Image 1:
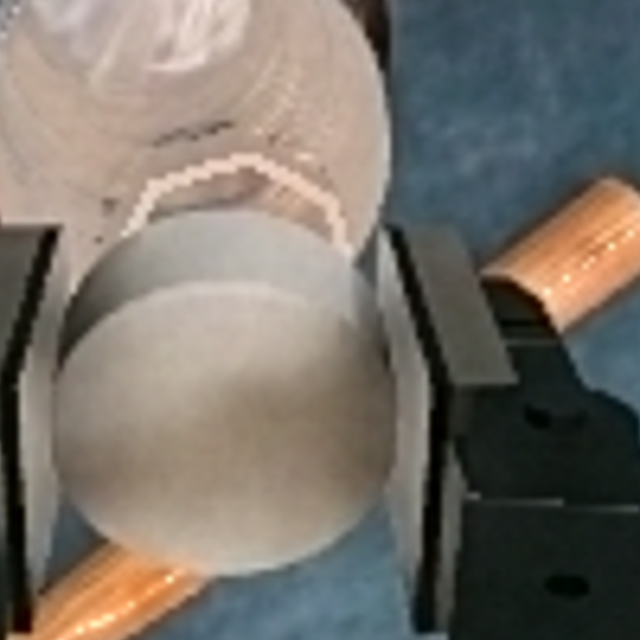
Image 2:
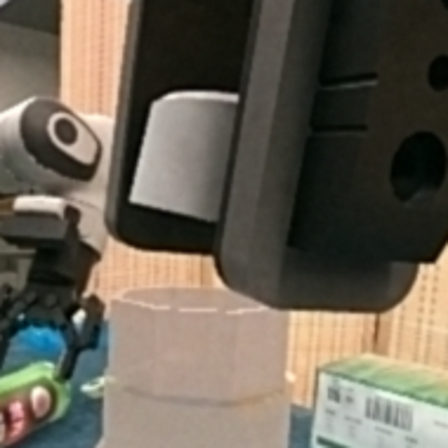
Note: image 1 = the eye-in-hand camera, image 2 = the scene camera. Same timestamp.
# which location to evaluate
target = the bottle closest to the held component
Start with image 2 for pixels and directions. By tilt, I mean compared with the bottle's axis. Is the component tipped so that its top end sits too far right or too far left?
right
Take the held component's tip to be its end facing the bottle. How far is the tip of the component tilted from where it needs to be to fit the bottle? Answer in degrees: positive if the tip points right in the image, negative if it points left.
-12°
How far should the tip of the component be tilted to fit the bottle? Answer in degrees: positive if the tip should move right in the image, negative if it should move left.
+12°
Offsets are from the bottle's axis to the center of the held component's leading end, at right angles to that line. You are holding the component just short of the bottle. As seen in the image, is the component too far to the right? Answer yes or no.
Yes
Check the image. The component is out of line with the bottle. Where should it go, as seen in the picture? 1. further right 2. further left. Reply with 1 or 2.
2
